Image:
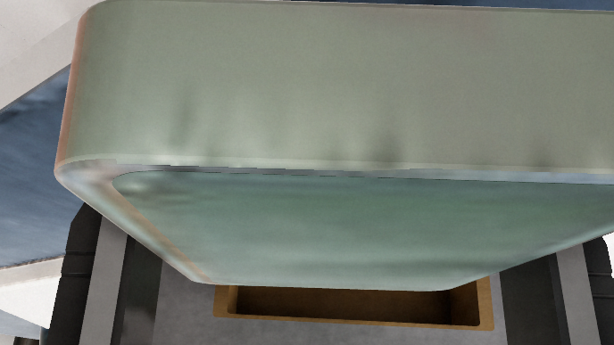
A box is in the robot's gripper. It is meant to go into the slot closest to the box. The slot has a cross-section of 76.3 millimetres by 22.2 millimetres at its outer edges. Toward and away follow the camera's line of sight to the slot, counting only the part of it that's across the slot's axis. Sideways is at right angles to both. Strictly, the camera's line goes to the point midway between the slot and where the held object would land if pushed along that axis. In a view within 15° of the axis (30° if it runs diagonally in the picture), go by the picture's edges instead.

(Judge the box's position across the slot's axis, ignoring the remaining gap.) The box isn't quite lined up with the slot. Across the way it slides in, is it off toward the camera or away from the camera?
away
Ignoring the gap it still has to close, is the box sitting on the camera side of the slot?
No
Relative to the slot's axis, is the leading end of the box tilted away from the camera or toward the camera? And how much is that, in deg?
7° away
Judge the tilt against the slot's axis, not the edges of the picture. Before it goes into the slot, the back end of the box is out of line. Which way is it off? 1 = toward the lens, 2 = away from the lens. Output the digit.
1
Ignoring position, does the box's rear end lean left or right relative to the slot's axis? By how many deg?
2° right
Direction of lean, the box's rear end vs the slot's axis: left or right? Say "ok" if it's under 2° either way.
right
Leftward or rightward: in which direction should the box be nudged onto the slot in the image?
Rightward
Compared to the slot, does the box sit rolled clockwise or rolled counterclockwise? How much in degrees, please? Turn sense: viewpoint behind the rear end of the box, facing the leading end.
1° counterclockwise
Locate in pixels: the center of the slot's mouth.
(353, 283)
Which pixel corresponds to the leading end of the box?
(320, 254)
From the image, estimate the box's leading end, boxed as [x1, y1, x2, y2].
[208, 219, 429, 291]
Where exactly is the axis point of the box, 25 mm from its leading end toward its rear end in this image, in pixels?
(326, 238)
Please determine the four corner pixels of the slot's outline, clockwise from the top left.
(233, 243), (474, 255), (480, 326), (226, 313)
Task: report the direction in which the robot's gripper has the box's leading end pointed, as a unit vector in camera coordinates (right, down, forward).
[-0.02, 0.28, 0.96]
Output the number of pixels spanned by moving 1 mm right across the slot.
3.3
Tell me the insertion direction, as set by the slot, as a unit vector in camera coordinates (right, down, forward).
[-0.02, 0.40, 0.92]
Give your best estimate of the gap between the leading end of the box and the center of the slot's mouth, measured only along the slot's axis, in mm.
7.4
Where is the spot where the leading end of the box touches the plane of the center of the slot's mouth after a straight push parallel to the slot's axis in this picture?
(318, 261)
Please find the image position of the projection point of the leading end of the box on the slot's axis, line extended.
(356, 277)
